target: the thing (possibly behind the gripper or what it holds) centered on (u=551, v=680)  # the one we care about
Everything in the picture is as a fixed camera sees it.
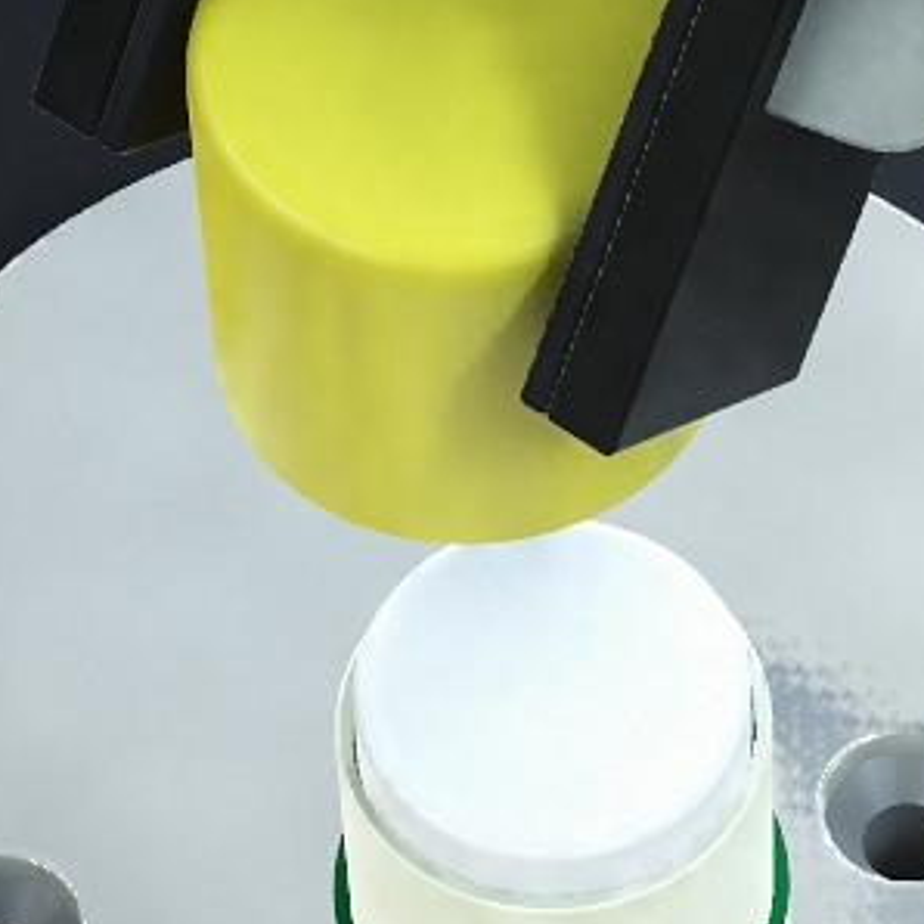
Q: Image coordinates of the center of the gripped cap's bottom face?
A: (472, 329)

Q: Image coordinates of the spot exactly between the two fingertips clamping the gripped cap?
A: (399, 280)

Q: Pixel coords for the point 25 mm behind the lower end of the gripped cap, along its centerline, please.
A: (455, 86)

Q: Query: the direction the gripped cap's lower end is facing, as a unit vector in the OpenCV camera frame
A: [-0.01, 0.55, 0.83]

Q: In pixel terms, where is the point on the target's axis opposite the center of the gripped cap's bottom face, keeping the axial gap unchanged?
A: (542, 510)

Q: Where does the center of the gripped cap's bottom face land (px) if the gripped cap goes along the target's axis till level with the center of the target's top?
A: (483, 502)

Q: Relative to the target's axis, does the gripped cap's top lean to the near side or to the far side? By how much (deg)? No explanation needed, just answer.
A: Far side, 1 deg

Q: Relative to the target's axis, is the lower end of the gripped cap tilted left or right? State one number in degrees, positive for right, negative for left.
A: 0

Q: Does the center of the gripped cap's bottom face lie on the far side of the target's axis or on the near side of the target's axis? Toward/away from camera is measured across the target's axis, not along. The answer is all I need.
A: Far side

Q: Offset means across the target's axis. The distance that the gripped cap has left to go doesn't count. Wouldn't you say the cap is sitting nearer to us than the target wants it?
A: No
